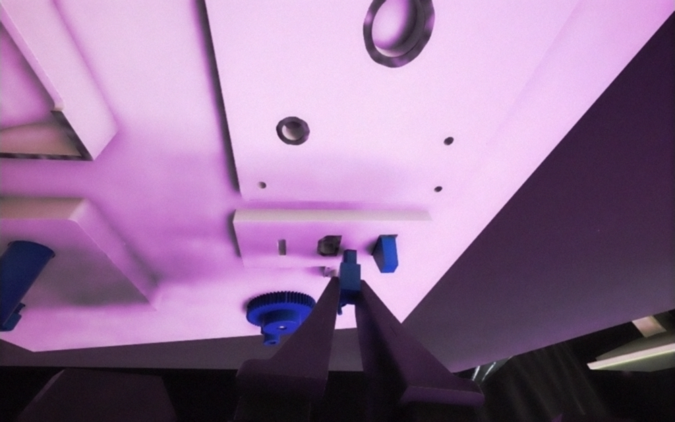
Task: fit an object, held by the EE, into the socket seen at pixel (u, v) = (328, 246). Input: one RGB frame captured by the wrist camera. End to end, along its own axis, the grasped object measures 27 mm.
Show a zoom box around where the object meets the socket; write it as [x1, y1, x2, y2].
[300, 230, 400, 330]
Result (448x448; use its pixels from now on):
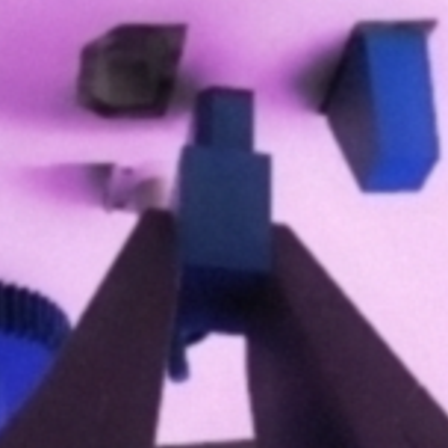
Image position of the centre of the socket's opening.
(128, 74)
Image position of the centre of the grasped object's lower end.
(218, 117)
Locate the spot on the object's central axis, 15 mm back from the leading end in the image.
(214, 216)
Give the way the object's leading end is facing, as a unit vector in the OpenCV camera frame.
[0.06, -0.76, 0.65]
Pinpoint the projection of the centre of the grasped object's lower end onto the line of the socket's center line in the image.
(131, 108)
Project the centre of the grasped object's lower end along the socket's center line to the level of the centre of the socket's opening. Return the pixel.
(212, 84)
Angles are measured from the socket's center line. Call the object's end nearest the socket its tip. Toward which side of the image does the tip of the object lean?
Right
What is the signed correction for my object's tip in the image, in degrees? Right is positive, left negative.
-10°
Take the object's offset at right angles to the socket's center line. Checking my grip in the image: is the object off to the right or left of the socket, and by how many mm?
Right, 11.8 mm
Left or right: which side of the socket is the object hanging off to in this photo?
right
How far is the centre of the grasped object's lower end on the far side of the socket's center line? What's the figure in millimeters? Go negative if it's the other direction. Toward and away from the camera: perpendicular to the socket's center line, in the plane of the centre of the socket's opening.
5.6
